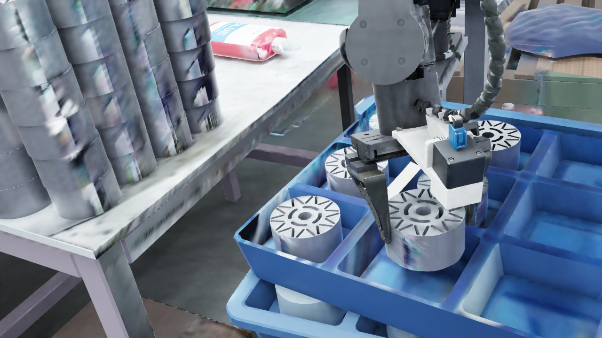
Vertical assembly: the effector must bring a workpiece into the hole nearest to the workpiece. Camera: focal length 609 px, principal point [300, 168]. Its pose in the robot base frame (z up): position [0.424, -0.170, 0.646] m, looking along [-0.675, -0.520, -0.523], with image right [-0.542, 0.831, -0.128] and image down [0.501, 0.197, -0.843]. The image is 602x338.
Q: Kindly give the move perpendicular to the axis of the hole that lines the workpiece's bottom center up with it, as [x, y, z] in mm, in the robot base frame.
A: [12.0, -10.0, 0.0]

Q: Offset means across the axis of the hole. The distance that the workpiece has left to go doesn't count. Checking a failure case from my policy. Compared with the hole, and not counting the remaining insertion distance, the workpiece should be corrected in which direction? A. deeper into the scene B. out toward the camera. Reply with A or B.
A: B

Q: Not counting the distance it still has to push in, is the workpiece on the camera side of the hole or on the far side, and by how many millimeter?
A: On the far side, 7 mm.

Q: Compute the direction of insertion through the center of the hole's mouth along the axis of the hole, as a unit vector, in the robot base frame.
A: [0.00, 0.00, -1.00]

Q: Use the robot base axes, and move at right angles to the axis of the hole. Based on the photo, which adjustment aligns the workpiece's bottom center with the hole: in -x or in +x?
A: +x

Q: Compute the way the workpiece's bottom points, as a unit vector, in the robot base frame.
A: [0.01, 0.00, -1.00]

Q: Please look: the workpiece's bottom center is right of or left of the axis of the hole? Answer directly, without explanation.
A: right

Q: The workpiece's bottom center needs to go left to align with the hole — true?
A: yes
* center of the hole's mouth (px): [409, 253]
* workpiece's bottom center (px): [424, 245]
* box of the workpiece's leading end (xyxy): [385, 222, 464, 271]
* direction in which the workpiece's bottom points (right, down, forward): [0.12, 0.85, 0.52]
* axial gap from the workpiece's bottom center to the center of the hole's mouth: 4 mm
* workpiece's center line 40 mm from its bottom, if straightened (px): [423, 211]
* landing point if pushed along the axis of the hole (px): [424, 248]
